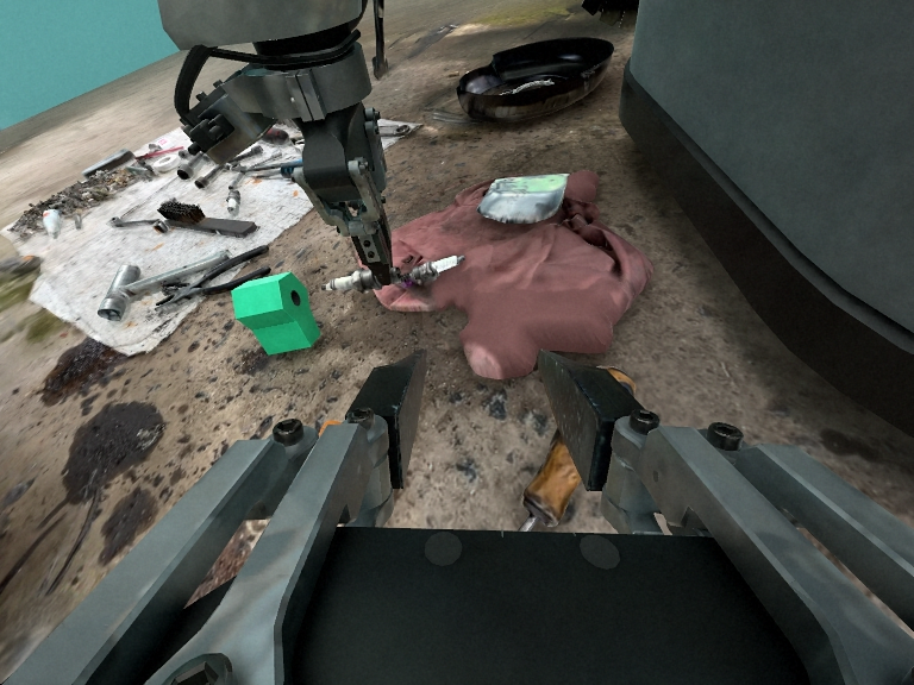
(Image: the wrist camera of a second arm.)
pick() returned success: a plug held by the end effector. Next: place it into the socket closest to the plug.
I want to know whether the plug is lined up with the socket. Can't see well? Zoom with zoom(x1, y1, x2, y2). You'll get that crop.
zoom(240, 220, 380, 360)
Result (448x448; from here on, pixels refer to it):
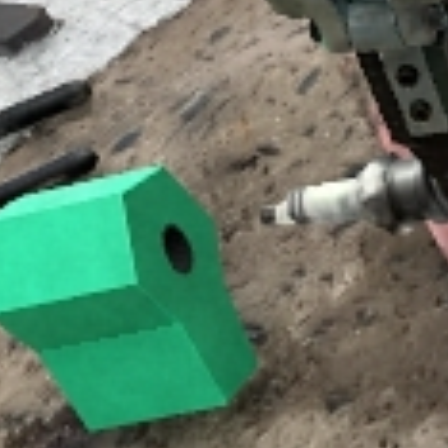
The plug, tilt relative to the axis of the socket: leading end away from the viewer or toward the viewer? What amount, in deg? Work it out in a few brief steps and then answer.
If it were straight, the plug would be seen about 63° from end-on
It's seen about 52° from end-on
Its tail end leans 63 - 52 = 11° toward the viewer, so its leading end points away from the viewer
Final answer: Away, 11°
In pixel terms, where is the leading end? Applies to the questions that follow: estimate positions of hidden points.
(265, 216)
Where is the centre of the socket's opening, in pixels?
(177, 249)
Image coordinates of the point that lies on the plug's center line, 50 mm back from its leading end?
(412, 187)
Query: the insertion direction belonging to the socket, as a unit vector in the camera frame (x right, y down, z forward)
[-0.98, 0.18, 0.13]
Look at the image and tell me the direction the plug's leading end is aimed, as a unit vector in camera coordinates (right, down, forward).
[-0.94, 0.12, 0.31]
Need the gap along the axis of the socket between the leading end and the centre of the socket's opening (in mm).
33.4 mm
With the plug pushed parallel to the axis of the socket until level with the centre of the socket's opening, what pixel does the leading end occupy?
(162, 239)
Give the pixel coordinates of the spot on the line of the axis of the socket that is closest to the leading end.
(278, 227)
